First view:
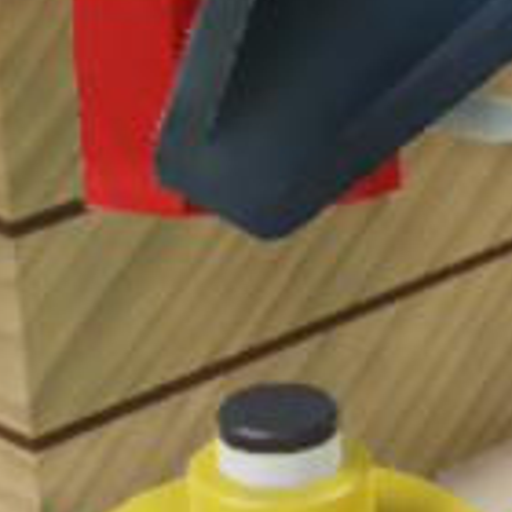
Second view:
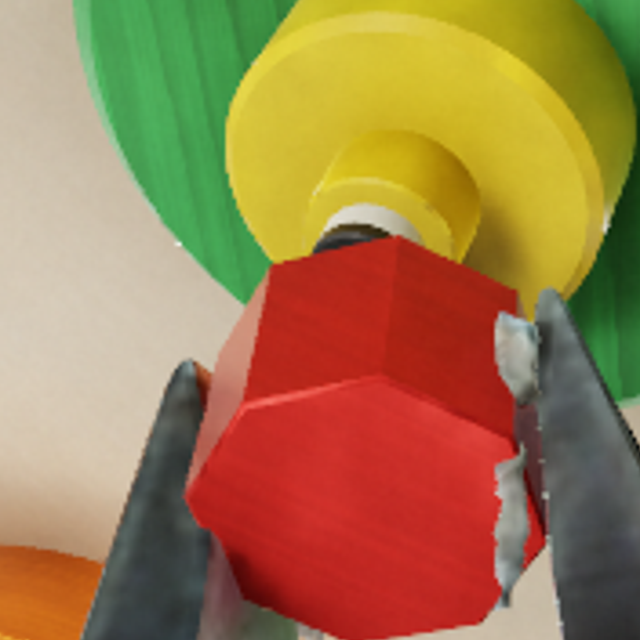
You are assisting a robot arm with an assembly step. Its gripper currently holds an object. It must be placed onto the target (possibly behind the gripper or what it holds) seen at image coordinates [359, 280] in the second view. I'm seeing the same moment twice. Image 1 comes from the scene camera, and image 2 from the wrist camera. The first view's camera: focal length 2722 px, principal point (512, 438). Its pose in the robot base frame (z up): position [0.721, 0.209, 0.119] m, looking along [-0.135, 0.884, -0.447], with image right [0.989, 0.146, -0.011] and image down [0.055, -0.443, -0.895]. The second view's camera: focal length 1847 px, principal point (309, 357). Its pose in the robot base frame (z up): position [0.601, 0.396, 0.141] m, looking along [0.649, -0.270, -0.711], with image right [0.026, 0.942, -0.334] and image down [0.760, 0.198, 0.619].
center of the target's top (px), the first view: (276, 406)
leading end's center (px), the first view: (239, 196)
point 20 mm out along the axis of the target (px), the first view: (260, 113)
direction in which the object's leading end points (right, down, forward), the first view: [0.03, 0.97, 0.22]
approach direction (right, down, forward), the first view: [0.01, 0.89, 0.45]
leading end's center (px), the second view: (384, 368)
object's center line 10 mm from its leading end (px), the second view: (372, 469)
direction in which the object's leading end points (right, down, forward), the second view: [0.11, -0.61, 0.79]
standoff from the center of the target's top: 12.1 mm
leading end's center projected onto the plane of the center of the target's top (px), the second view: (437, 260)
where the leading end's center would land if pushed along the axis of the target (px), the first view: (250, 366)
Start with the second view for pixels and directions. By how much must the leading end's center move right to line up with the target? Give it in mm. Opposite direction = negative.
-4.3
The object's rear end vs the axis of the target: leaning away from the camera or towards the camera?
towards
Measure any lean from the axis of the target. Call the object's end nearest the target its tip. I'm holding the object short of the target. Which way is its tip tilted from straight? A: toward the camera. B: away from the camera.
B
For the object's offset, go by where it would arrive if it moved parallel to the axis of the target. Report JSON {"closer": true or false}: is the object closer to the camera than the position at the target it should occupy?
{"closer": true}
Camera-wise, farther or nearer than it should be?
Nearer
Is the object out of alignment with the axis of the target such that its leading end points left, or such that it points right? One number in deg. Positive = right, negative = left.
-11
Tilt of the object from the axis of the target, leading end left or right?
left
